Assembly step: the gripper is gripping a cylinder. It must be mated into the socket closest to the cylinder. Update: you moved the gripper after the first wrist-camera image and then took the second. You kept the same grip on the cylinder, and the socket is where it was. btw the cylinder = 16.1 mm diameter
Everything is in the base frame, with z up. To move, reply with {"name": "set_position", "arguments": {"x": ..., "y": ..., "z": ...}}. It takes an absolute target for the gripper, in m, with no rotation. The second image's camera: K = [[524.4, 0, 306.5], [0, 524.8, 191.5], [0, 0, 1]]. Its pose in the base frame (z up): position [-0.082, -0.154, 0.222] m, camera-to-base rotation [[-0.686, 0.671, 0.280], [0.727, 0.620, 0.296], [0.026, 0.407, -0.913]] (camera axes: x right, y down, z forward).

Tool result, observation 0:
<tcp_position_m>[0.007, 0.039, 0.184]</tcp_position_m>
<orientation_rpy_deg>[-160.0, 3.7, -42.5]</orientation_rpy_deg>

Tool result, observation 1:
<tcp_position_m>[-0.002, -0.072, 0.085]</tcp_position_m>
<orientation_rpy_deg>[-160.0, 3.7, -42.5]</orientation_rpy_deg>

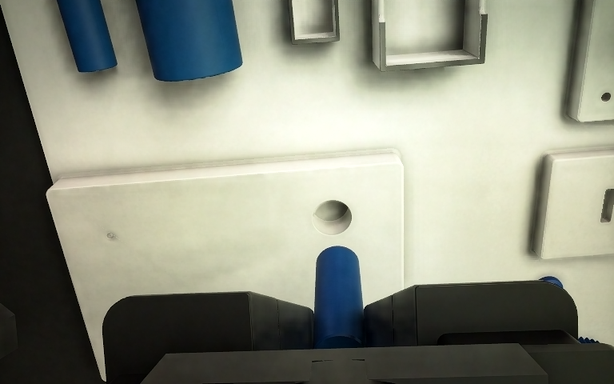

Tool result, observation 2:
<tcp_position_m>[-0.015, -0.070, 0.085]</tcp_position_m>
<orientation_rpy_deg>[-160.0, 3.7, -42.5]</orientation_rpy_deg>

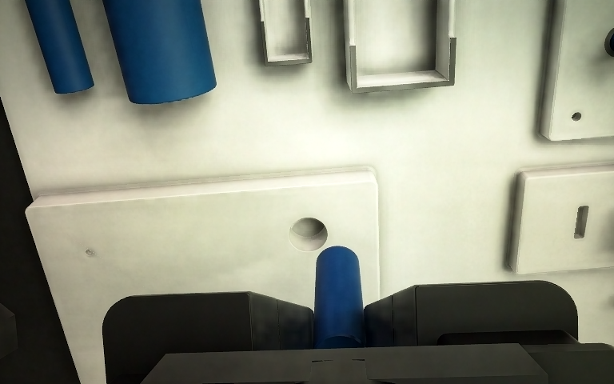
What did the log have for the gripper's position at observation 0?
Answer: [0.007, 0.039, 0.184]

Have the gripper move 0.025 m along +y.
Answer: {"name": "set_position", "arguments": {"x": -0.015, "y": -0.045, "z": 0.085}}
